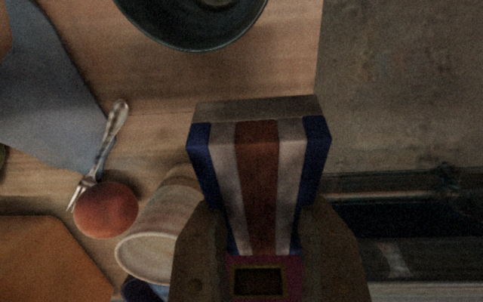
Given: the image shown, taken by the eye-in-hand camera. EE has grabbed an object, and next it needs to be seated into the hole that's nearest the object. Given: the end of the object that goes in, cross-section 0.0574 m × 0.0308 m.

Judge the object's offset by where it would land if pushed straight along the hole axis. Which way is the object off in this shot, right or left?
It's off to the right.
